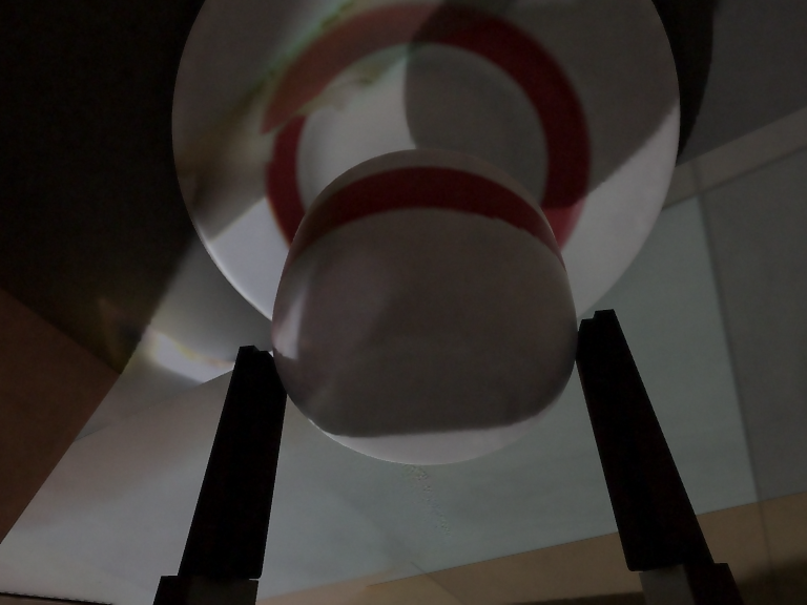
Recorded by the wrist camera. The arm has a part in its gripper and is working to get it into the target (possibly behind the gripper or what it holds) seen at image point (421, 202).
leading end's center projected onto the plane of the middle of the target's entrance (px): x=421, y=222
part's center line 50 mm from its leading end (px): x=421, y=404

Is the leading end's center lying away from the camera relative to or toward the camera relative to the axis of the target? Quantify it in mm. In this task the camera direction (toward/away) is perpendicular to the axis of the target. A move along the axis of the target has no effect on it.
away, 8 mm

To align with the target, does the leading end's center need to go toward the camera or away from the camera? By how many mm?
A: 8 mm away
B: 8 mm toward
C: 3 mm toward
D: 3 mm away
B
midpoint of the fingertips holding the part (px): x=420, y=349

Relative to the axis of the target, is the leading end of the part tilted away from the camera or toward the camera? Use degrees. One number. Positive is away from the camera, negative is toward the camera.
-0.6
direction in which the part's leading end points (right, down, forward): [0.04, -0.62, 0.78]
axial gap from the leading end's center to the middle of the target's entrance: 33 mm
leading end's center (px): x=422, y=273
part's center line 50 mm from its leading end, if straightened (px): x=425, y=403
